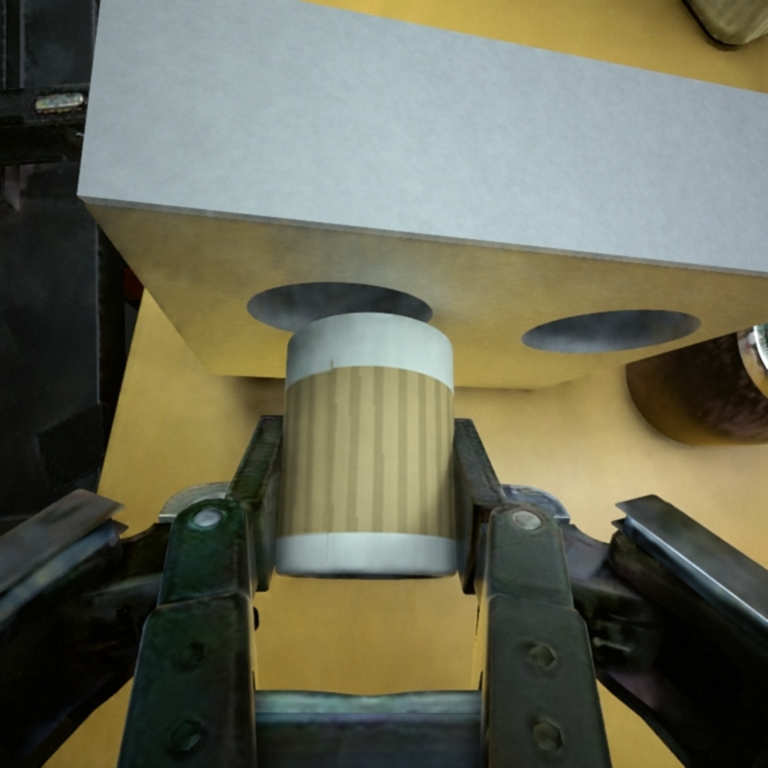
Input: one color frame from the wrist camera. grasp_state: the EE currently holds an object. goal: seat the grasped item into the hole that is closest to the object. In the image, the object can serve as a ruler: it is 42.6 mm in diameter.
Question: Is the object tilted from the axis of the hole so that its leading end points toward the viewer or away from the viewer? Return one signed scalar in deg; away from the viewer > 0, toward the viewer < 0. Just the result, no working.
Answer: 14
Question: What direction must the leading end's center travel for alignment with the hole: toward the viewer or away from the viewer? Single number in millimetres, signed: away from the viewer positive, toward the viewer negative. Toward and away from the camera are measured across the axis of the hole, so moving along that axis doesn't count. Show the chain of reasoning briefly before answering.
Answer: Leading end at (370, 355), hole at (341, 315)
Gap along the axis ≈ 7.3 mm
Pushed straight in, it lands at (370, 328)
Its miss has a component of 12.0 px away from the viewer
Scale that way ≈ 1.13 px/mm
Offset = 12.0 / 1.13 = 10.6 mm
Answer: -10.6
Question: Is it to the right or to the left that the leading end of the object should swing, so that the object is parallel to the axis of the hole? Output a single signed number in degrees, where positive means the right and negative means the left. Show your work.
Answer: Leading end at (370, 355)
50 mm back along its center line: (366, 557)
If it were straight, that would be at (366, 555)
The difference has a component of 1.7 px to the left
At about 4.29 px/mm, that's 1.7 / 4.29 = 0.4 mm
Its tail end leans asin(0.4 / 50) = 0° that way
Answer: 0
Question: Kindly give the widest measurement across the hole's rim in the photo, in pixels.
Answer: 186
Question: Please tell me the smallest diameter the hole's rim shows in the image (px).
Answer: 56
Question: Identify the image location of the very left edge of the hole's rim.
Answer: (248, 312)
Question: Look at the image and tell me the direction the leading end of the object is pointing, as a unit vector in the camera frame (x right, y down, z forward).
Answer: [0.01, -0.92, 0.39]
